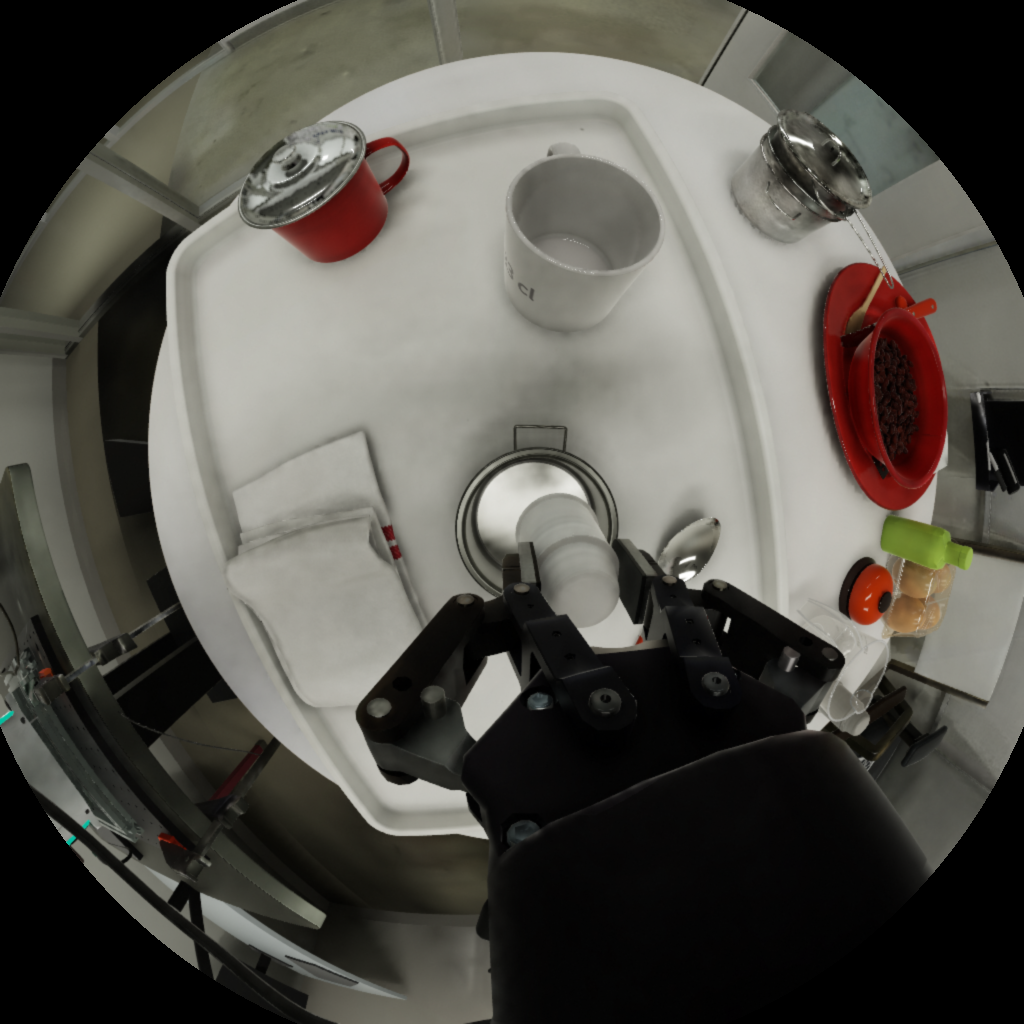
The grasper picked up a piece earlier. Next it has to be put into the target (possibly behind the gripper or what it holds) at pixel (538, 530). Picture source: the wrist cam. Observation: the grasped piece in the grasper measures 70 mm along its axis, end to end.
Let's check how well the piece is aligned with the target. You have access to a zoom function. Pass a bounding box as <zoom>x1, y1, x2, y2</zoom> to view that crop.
<zoom>400, 410, 710, 720</zoom>
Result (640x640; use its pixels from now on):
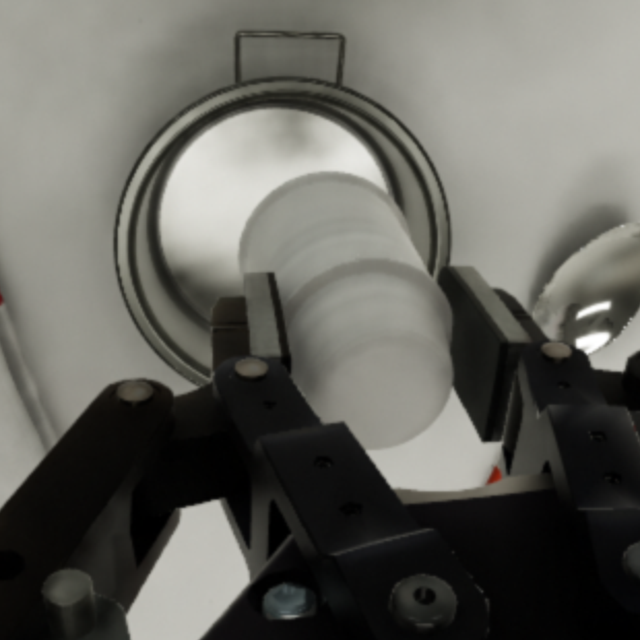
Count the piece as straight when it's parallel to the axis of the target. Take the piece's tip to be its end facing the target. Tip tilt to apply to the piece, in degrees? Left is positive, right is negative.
-2.9°
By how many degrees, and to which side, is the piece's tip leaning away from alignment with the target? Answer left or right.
2.9 degrees, left
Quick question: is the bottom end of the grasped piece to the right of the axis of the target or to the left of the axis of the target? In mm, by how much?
right, 8.6 mm
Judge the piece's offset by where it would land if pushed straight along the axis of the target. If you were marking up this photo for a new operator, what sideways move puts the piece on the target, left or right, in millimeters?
Left, 8.6 mm
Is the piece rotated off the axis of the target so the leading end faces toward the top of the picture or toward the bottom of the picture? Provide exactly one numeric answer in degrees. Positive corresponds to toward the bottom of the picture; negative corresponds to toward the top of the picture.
-9.7
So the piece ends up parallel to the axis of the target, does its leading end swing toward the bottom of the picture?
yes
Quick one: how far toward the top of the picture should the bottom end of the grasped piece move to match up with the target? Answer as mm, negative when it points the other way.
-3.5
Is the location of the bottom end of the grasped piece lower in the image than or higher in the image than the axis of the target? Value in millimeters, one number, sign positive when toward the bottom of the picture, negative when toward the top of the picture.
-3.5
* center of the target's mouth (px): (286, 249)
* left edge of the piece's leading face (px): (237, 255)
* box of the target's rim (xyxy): [134, 96, 435, 390]
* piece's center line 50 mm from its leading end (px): (363, 347)
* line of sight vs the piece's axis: 24.9 deg
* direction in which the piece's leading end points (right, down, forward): [-0.06, -0.34, 0.94]
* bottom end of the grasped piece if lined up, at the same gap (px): (292, 266)
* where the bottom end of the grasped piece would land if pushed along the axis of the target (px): (316, 237)
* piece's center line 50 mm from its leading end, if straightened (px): (354, 309)
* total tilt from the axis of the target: 10.1 deg
